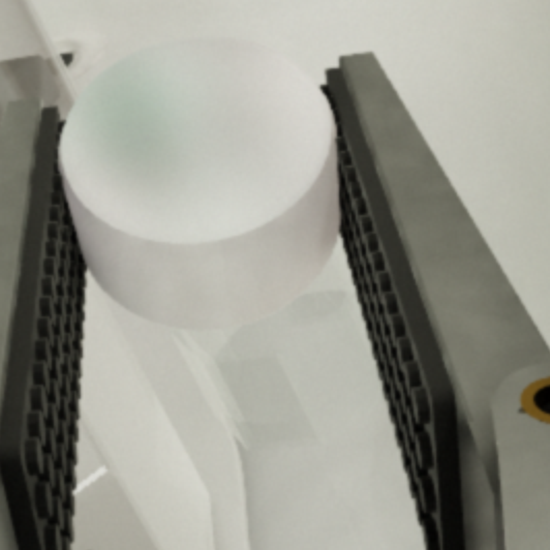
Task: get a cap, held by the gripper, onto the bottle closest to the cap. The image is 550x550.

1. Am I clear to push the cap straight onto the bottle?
No. Tilt the cap's back end 10° left and 24° farther from the camera, pivoting on its bottom. Move the cap 3.0 mm right and 1.1 mm closer to the camera. Then slide it straight on.

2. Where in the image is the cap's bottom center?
(210, 227)

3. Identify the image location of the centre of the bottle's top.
(267, 293)

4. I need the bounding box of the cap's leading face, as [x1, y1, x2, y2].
[83, 130, 338, 335]

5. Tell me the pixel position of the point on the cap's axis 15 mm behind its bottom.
(198, 152)

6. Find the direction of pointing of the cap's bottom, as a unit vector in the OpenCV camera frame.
[0.10, 0.64, 0.76]

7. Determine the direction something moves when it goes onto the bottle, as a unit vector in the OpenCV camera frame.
[0.38, 0.81, 0.45]

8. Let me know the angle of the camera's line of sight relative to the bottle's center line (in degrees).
57°

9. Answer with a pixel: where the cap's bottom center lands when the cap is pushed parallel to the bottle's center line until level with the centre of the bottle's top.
(244, 298)

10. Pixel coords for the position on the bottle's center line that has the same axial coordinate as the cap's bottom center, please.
(233, 221)

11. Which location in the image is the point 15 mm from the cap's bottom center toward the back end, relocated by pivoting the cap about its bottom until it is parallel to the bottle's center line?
(164, 131)
